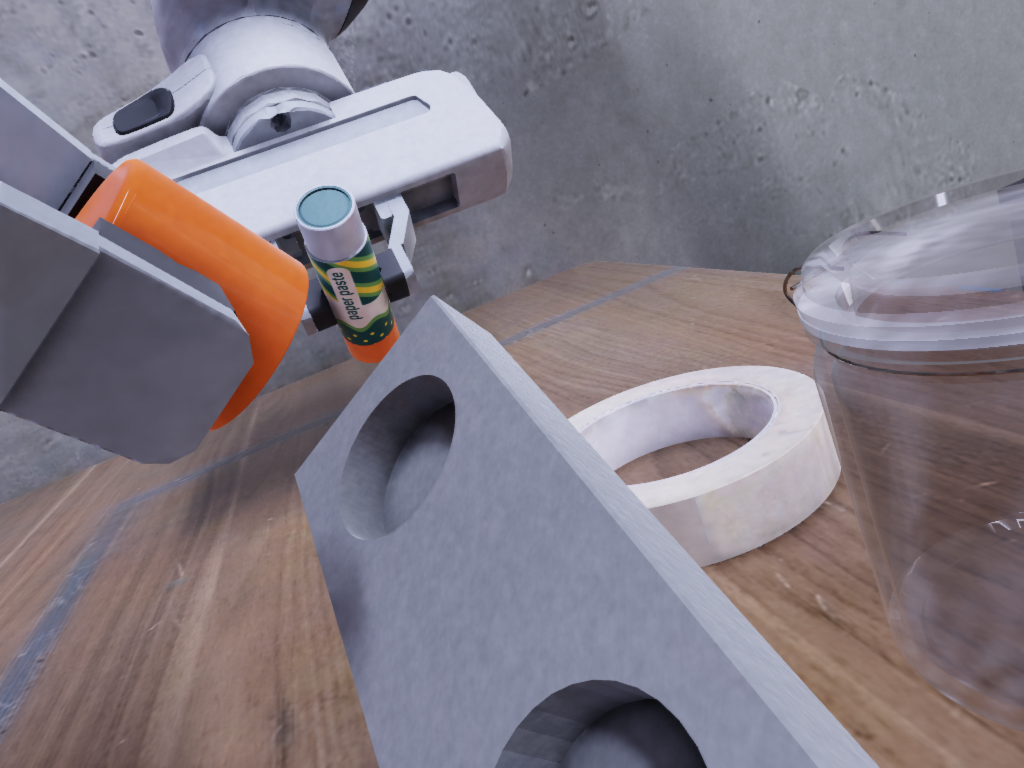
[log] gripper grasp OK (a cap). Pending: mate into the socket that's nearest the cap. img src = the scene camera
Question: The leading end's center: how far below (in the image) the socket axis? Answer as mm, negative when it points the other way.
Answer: -4.8

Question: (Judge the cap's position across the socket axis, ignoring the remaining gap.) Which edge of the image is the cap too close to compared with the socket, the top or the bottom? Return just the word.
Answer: top

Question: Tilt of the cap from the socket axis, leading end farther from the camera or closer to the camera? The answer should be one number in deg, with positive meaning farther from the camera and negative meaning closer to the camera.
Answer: 1

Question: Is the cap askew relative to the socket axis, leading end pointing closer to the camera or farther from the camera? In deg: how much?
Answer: 1° farther

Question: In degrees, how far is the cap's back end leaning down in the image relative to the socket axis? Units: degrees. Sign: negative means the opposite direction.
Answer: -1

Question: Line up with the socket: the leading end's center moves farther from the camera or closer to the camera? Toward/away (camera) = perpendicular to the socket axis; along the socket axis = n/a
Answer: Farther

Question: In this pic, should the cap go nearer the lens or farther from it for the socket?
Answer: Farther
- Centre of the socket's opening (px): (394, 454)
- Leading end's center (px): (249, 343)
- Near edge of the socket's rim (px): (437, 478)
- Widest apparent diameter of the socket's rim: 180 px
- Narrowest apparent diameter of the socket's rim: 91 px
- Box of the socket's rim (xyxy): [339, 374, 455, 539]
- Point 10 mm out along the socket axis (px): (347, 430)
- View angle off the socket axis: 59°
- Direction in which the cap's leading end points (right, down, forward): [0.67, 0.45, 0.60]
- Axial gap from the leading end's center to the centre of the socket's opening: 34.5 mm
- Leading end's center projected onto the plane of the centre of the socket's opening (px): (434, 442)
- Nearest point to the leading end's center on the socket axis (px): (213, 363)
